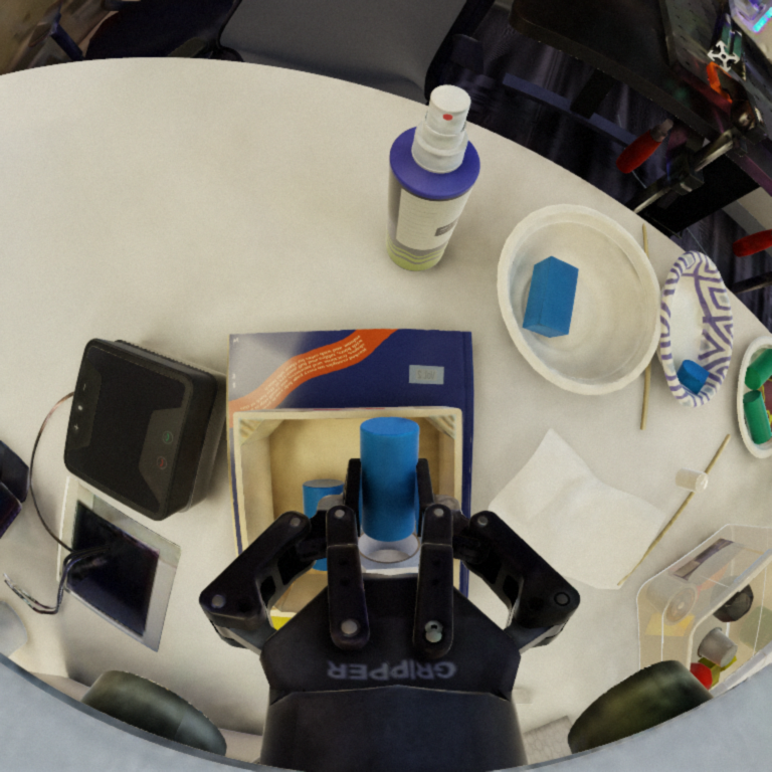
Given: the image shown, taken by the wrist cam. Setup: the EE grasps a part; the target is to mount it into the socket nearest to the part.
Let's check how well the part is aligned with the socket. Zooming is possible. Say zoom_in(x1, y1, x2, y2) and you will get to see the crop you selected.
zoom_in(240, 380, 500, 640)
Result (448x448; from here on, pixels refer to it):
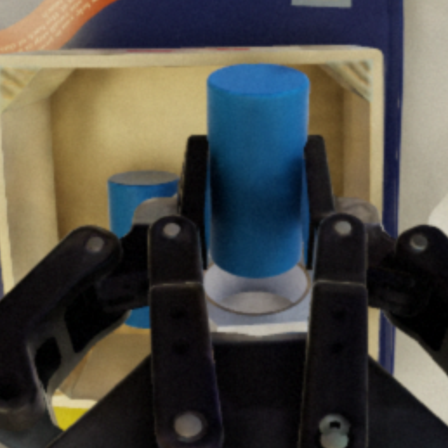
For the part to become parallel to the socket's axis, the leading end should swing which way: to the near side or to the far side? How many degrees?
0°
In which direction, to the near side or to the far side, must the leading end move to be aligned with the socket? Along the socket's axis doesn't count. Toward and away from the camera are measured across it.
Far side
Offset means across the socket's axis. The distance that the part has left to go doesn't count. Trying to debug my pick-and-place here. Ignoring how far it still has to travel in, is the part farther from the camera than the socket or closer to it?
Closer
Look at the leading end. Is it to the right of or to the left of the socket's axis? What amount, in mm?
Right, 0.2 mm
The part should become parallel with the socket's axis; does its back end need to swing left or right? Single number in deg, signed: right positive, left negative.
-1
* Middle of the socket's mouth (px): (255, 281)
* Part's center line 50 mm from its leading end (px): (257, 110)
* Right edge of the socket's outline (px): (306, 280)
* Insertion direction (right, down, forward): [0.00, 0.97, 0.23]
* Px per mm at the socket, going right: 3.0
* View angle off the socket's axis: 53°
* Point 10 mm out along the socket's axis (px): (255, 257)
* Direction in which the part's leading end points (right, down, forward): [-0.01, 0.97, 0.22]
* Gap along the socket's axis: 13.9 mm
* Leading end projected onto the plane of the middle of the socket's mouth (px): (255, 287)
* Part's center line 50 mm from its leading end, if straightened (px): (255, 110)
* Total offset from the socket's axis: 3.5 mm
